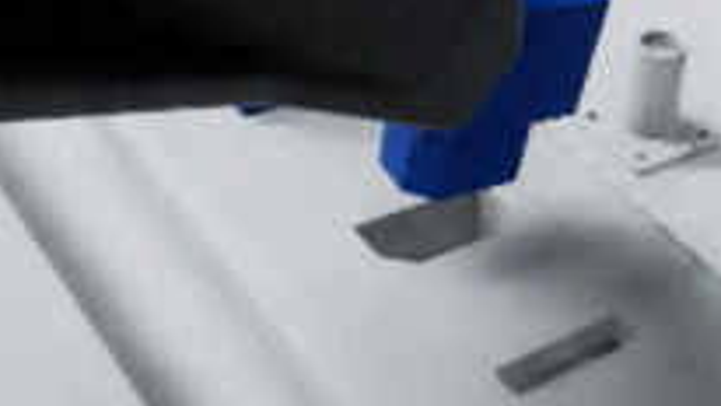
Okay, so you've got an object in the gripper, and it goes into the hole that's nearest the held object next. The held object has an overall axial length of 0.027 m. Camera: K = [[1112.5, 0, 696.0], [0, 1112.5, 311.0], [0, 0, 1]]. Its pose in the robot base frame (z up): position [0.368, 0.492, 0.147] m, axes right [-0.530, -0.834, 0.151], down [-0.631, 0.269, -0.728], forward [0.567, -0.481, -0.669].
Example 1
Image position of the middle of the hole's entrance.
[440, 224]
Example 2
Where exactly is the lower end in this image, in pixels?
[458, 169]
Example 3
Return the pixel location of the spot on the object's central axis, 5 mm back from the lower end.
[465, 137]
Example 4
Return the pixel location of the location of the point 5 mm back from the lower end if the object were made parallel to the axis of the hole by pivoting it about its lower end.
[458, 134]
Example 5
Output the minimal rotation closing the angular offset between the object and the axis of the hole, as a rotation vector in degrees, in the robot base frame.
[-7, 8, 0]
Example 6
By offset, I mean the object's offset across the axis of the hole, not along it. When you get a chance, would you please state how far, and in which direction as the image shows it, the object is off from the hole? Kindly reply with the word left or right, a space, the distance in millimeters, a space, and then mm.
right 2.2 mm
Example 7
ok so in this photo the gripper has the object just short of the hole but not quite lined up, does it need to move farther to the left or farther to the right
farther to the left
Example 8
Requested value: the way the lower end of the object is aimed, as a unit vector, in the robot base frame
[0.13, 0.12, -0.98]
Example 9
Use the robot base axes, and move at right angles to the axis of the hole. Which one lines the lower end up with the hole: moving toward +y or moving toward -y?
+y
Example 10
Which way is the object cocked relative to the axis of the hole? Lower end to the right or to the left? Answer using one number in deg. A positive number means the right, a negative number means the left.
-9
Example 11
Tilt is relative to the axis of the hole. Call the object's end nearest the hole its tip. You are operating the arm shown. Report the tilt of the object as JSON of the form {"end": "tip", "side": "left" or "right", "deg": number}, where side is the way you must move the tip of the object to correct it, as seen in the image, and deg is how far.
{"end": "tip", "side": "right", "deg": 9}
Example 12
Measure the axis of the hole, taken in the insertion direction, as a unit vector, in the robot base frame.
[0.00, 0.00, -1.00]
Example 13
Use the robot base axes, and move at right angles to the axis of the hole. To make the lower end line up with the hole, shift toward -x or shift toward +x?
+x
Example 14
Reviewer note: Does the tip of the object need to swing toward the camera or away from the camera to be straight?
The tip needs to swing 4° toward the camera.
